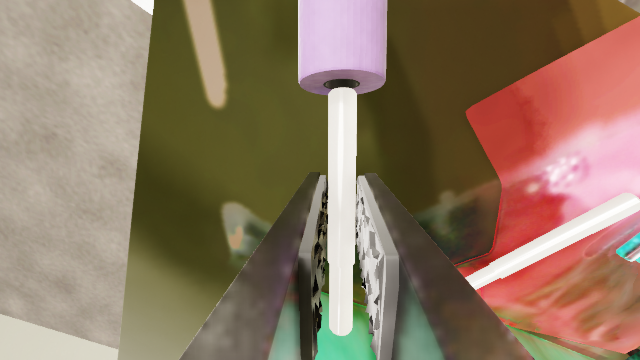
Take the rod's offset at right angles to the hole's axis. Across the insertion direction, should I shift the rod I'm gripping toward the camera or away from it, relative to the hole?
I should shift it toward the camera.
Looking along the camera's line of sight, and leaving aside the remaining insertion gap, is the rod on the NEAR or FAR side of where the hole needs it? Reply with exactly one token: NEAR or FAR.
FAR
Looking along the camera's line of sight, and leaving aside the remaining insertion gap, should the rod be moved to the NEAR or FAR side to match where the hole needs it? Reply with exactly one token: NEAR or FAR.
NEAR
